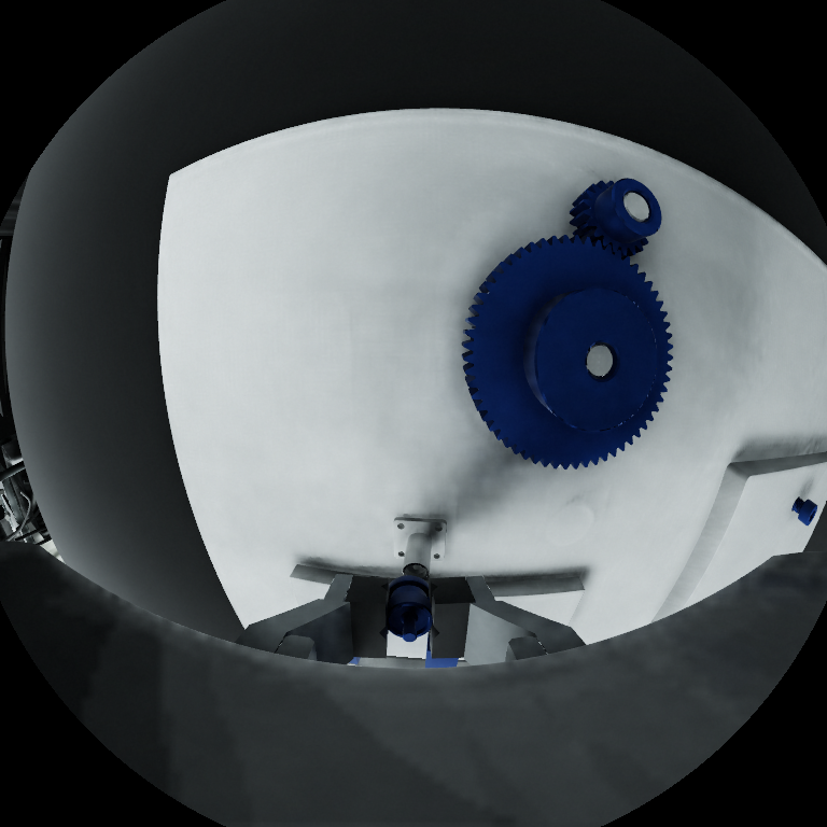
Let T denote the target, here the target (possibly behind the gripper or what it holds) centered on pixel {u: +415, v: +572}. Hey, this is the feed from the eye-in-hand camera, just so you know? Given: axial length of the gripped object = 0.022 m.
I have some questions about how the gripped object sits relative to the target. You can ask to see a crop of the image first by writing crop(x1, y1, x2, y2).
crop(330, 530, 480, 680)
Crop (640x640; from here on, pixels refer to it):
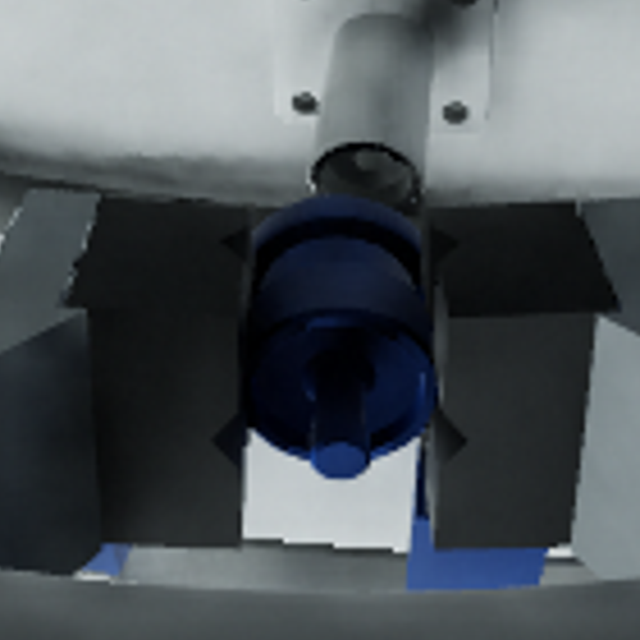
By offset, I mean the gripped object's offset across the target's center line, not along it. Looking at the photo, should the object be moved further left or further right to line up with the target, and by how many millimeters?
Further right, 1 mm
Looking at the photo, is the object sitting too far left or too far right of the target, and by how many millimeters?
Too far left, 1 mm
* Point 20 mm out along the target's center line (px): x=335, y=404
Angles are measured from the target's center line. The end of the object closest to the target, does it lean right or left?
It leans left.
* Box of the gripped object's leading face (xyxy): [237, 191, 434, 351]
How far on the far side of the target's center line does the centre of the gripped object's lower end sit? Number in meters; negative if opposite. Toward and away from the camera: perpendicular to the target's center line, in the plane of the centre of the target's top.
0.005
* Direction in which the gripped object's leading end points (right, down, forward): [-0.02, 0.03, 1.00]
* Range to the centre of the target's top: 9.7 cm
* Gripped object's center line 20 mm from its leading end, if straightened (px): x=300, y=508
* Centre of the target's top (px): x=365, y=180
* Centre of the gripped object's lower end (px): x=336, y=274
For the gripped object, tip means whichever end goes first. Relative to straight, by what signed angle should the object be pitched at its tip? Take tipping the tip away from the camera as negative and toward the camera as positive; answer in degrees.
+18°
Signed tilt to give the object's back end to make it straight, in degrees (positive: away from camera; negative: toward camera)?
+18°
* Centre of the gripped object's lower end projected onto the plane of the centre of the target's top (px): x=343, y=225
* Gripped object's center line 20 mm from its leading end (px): x=339, y=445
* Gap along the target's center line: 0.005 m
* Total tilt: 19 degrees
